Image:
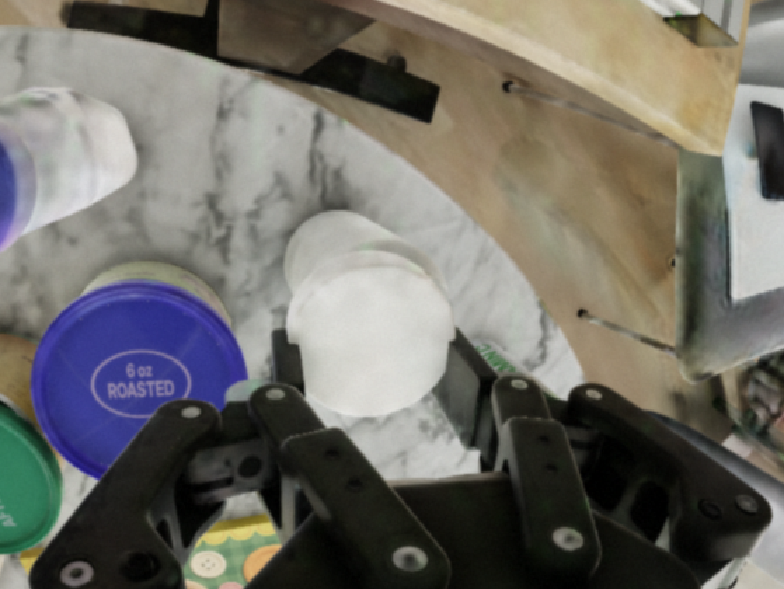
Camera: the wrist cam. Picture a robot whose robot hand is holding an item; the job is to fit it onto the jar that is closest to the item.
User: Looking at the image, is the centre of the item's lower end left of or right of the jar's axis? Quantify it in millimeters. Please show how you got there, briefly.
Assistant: Leading end at [365, 326], jar at [397, 327]
Gap along the axis ≈ 12.8 mm
Pushed straight on, it lands at [355, 312]
Its miss has a component of 42.9 px left
Scale that way ≈ 2.98 px/mm
Offset = 42.9 / 2.98 = 14.4 mm
Answer: 14.4 mm left
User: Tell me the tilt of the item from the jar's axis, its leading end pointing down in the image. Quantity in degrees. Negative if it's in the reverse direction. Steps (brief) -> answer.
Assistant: Leading end at [365, 326]
10 mm back along its center line: [372, 339]
If it were straight, that would be at [375, 337]
The difference has a component of 2.1 px down in the image
At about 3.36 px/mm, that's 2.1 / 3.36 = 0.6 mm
Its rear end leans asin(0.6 / 10) = 3° that way, so its leading end points up in the image
Answer: -3
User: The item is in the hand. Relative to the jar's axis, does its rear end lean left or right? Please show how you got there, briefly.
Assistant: Leading end at [365, 326]
10 mm back along its center line: [372, 339]
If it were straight, that would be at [375, 337]
The difference has a component of 2.5 px left
At about 3.43 px/mm, that's 2.5 / 3.43 = 0.7 mm
Its rear end leans asin(0.7 / 10) = 4° that way, so its leading end points right
Answer: left
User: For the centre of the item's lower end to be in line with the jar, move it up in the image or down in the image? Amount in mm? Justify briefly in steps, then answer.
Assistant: Leading end at [365, 326], jar at [397, 327]
Gap along the axis ≈ 12.8 mm
Pushed straight on, it lands at [355, 312]
Its miss has a component of 15.7 px up in the image
Scale that way ≈ 2.95 px/mm
Offset = 15.7 / 2.95 = 5.3 mm
Answer: 5.3 mm down
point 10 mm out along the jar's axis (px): [407, 338]
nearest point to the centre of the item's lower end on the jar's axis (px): [410, 341]
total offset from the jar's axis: 15.4 mm
